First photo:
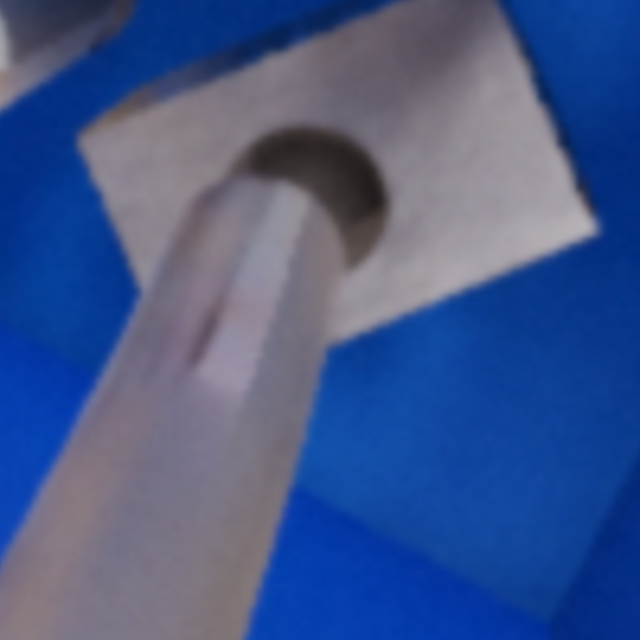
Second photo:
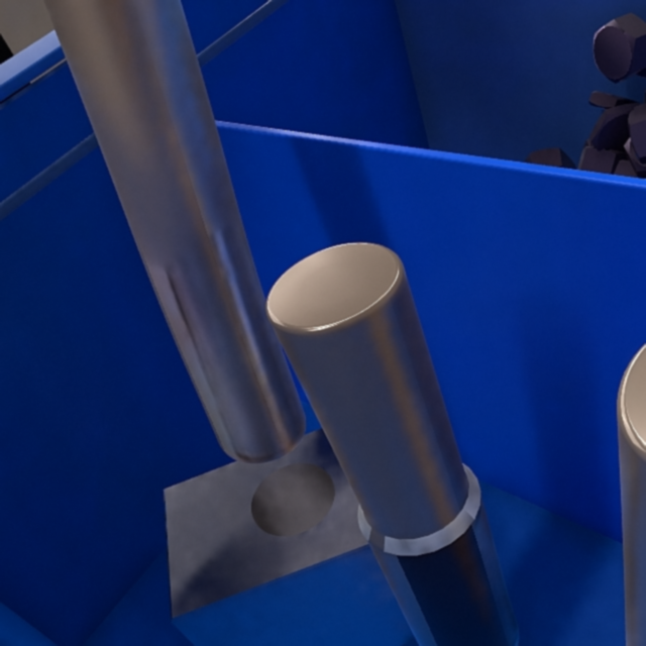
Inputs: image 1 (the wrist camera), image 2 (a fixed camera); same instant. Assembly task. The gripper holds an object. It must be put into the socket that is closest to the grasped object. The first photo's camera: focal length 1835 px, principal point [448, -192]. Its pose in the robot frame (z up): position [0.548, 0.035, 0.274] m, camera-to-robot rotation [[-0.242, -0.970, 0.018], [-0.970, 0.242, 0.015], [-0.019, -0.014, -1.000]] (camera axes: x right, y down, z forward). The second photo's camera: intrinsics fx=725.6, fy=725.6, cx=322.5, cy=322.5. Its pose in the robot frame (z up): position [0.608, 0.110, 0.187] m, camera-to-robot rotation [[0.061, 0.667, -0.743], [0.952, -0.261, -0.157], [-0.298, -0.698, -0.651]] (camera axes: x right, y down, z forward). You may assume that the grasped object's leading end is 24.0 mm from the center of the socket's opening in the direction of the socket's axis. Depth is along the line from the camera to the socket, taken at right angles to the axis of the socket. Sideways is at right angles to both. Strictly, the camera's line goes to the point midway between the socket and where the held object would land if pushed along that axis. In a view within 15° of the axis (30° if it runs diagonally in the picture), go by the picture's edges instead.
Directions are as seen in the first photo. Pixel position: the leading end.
[260, 247]

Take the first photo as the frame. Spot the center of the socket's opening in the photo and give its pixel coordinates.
[303, 205]

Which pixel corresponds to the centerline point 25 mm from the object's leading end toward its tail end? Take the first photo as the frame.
[216, 357]

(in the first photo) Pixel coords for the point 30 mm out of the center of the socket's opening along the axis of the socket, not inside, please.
[276, 263]

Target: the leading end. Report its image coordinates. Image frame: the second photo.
[265, 437]

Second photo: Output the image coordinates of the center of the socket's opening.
[292, 498]

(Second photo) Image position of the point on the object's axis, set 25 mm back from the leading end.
[231, 339]

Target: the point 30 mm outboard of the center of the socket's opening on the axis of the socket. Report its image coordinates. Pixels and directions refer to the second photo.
[244, 418]

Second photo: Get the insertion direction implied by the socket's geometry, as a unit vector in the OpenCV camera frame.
[0.30, 0.70, 0.65]

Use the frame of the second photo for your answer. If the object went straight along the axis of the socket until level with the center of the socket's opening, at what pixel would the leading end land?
[301, 499]

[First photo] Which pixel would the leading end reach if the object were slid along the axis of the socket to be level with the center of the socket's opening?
[284, 202]

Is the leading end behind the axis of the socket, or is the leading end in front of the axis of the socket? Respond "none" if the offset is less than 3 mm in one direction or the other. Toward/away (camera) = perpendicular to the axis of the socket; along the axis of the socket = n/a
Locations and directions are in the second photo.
none

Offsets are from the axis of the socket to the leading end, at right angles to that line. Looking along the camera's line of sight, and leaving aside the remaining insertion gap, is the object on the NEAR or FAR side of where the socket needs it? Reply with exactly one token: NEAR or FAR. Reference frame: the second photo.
NEAR

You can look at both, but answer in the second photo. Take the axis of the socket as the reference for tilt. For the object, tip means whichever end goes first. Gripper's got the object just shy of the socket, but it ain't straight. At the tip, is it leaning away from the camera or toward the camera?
Toward

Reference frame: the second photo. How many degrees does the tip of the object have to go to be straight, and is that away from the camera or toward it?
7°, away from the camera

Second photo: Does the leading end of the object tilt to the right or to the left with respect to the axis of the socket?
Left

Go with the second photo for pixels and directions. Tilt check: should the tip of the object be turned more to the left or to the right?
right

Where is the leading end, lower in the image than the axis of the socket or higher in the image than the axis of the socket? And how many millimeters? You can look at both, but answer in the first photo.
Higher, 0.4 mm

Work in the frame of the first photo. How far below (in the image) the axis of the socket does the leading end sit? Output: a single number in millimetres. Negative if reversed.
-0.4

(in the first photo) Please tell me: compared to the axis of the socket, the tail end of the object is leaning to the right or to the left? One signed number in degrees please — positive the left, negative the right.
3

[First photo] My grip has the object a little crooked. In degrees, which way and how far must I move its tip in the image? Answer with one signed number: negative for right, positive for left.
3°

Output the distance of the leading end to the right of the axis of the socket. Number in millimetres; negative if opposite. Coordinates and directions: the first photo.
-2.4

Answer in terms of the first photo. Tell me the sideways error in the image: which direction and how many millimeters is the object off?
Left, 2.4 mm
